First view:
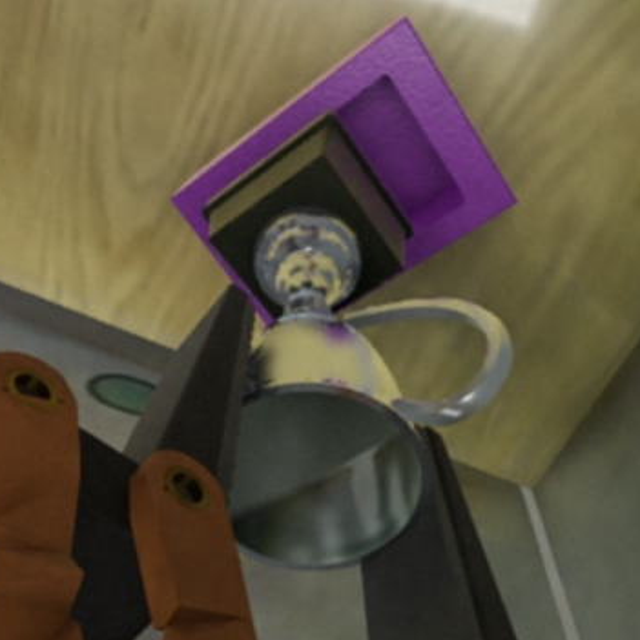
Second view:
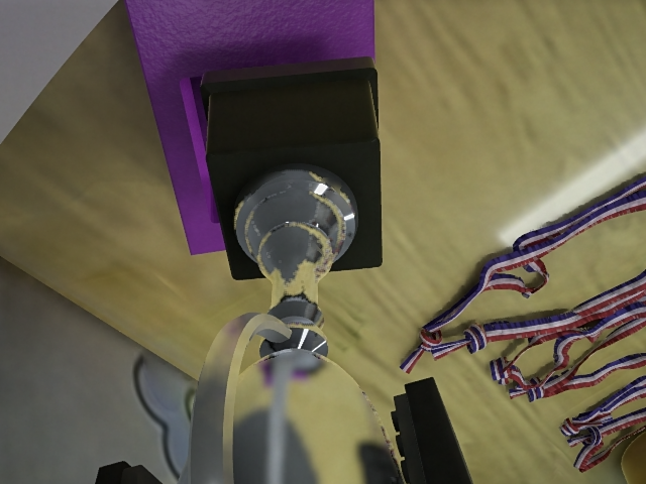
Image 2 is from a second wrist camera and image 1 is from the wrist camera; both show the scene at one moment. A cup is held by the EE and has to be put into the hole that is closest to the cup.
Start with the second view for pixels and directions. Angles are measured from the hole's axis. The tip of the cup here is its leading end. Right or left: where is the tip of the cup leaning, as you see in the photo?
right

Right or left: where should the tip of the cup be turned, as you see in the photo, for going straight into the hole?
left

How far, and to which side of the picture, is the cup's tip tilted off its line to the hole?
5° to the right

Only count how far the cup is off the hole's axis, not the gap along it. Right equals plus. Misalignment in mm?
7.8 mm

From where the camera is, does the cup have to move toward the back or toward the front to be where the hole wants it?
back
